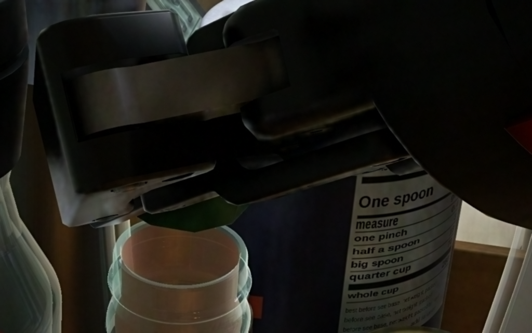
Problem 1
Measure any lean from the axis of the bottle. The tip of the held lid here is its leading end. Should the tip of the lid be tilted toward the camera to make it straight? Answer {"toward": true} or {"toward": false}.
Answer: {"toward": true}
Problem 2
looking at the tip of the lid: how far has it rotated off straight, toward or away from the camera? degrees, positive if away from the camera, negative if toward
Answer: +11°
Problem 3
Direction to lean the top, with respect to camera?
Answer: Away from the camera.
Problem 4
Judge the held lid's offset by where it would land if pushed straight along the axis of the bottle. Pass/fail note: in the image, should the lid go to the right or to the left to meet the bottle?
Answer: To the right
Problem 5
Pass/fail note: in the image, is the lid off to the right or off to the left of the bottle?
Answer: Off to the left
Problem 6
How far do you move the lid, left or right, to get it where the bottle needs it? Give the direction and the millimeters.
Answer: 2.2 mm right
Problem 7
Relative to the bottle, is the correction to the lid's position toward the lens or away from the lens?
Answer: Toward the lens
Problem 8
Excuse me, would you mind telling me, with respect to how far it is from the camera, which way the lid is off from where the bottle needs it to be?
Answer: Too far from the camera
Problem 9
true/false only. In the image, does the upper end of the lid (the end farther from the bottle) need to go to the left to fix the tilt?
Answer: true
